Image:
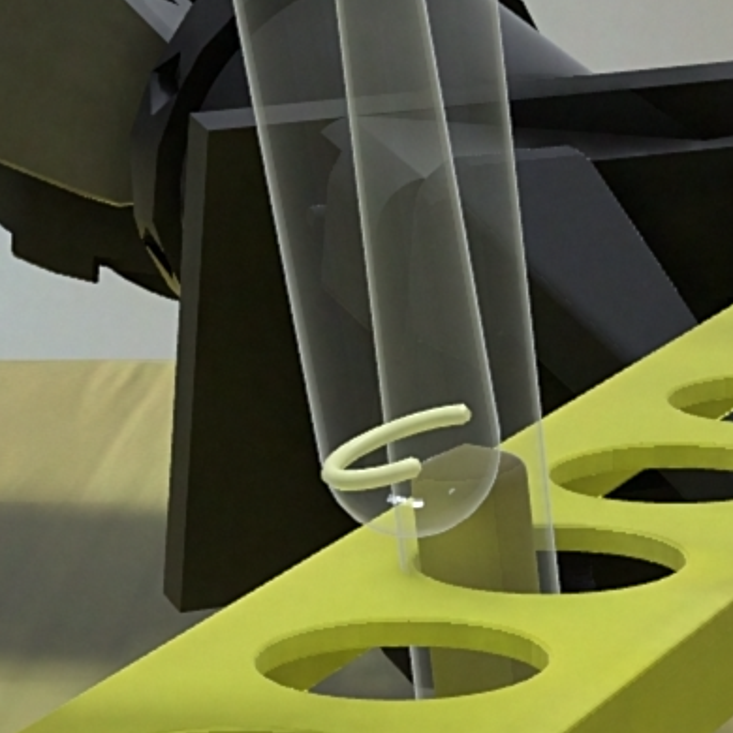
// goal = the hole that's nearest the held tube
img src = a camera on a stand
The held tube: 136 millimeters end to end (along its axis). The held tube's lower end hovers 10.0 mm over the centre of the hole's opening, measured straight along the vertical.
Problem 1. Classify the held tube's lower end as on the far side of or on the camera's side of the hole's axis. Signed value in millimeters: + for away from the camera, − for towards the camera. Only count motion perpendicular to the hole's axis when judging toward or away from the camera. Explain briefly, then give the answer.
Leading end at (425, 529), hole at (401, 658)
Gap along the axis ≈ 10.0 mm
Pushed straight in, it lands at (425, 652)
Its miss has a component of 6.6 px away from the camera
Scale that way ≈ 3.61 px/mm
Offset = 6.6 / 3.61 = 1.8 mm
=> +1.8
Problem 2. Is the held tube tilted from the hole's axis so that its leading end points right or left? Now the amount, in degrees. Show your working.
Leading end at (425, 529)
30 mm back along its center line: (359, 168)
If it were straight, that would be at (423, 149)
The difference has a component of 63.8 px left
At about 13.2 px/mm, that's 63.8 / 13.2 = 4.8 mm
Its top leans asin(4.8 / 30) = 9° that way, so its leading end points right
=> right, 9°
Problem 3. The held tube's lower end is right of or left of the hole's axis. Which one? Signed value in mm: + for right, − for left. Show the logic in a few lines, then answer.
Leading end at (425, 529), hole at (401, 658)
Gap along the axis ≈ 10.0 mm
Pushed straight in, it lands at (425, 652)
Its miss has a component of 24.0 px right
Scale that way ≈ 12.79 px/mm
Offset = 24.0 / 12.79 = 1.9 mm
=> +1.9
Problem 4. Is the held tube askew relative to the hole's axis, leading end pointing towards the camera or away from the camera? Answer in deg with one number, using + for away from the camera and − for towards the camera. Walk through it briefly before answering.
If it were straight, the held tube would be seen about 75° from end-on
It's seen about 67° from end-on
Its top leans 75 - 67 = 8° towards the camera, so its leading end points away from the camera
=> +8
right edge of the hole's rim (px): (549, 658)
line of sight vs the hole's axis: 74°
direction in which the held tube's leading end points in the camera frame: [0.19, 0.91, 0.36]
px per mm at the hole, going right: 12.8
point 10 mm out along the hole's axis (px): (401, 535)
